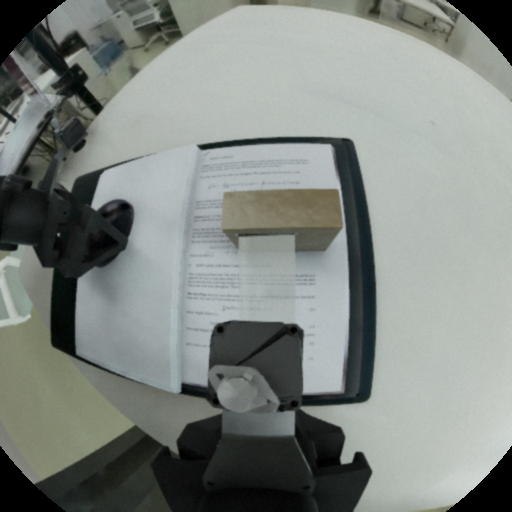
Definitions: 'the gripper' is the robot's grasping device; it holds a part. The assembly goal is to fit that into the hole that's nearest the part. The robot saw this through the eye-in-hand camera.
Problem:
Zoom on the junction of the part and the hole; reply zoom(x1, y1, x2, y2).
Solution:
zoom(200, 210, 320, 330)
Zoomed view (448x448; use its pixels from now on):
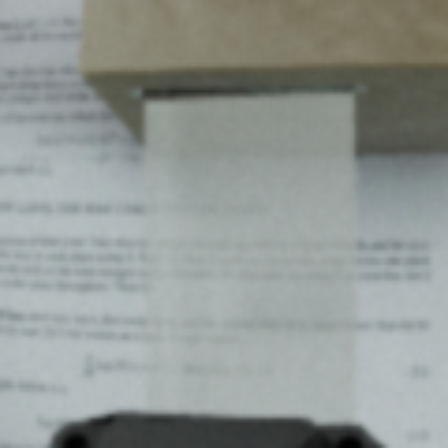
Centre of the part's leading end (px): (247, 97)
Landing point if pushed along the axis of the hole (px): (247, 90)
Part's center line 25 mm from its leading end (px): (248, 220)
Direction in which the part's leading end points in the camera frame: [-0.01, -1.00, 0.07]
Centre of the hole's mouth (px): (246, 90)
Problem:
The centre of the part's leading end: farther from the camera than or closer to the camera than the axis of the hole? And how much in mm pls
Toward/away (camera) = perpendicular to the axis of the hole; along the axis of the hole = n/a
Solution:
Unclear from this view: somewhere between 5.0 mm closer and 6.0 mm farther. I'd look again from closer, or from another side.
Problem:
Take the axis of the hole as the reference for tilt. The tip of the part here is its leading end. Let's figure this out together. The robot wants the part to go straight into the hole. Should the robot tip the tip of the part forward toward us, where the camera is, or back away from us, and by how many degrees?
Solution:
Back away from us, 8 degrees.
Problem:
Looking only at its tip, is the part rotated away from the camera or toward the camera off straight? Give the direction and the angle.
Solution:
Toward the camera, 8°
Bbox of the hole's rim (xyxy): [137, 85, 356, 95]
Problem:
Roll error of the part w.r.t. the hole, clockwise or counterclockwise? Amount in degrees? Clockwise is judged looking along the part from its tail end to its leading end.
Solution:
6 degrees counterclockwise
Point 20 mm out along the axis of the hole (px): (246, 186)
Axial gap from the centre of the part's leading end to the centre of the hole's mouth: 1.5 mm
